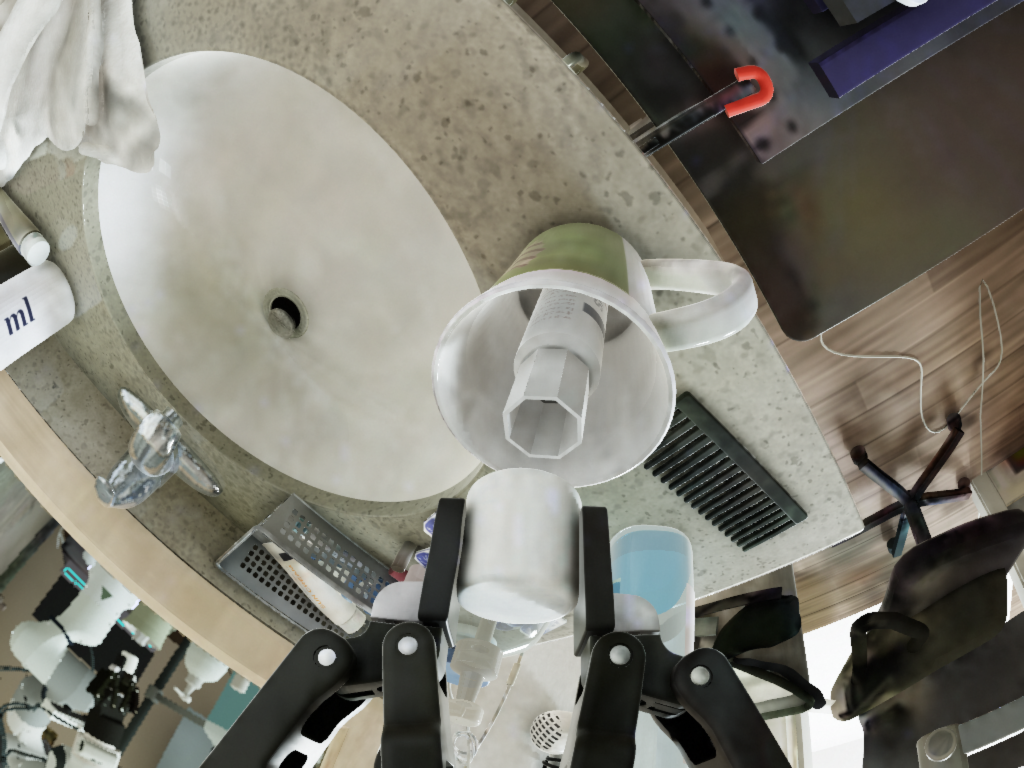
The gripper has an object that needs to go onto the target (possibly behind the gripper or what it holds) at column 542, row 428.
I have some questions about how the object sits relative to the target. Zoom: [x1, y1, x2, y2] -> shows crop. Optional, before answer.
[290, 330, 650, 690]
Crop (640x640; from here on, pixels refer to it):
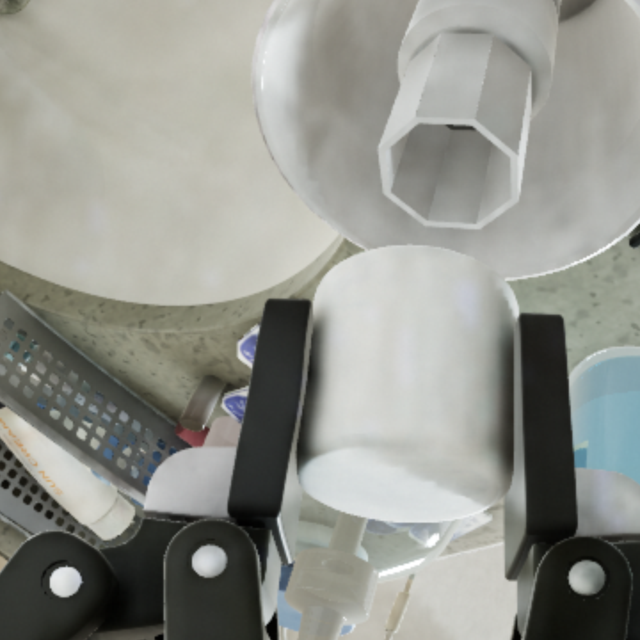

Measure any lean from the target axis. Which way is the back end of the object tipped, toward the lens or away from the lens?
Away from the lens

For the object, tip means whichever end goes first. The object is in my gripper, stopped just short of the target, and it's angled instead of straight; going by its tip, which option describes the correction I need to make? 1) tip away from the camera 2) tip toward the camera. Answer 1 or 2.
1

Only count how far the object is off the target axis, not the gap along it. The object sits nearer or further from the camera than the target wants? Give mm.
Further, 4 mm.

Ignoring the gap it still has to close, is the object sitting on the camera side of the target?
No
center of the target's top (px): (448, 175)
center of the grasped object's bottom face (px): (416, 302)
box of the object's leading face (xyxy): [317, 239, 517, 355]
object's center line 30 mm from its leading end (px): (404, 462)
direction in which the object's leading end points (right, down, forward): [0.08, -0.66, 0.75]
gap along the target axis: 30 mm
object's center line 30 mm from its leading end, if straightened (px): (378, 446)
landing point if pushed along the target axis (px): (445, 190)
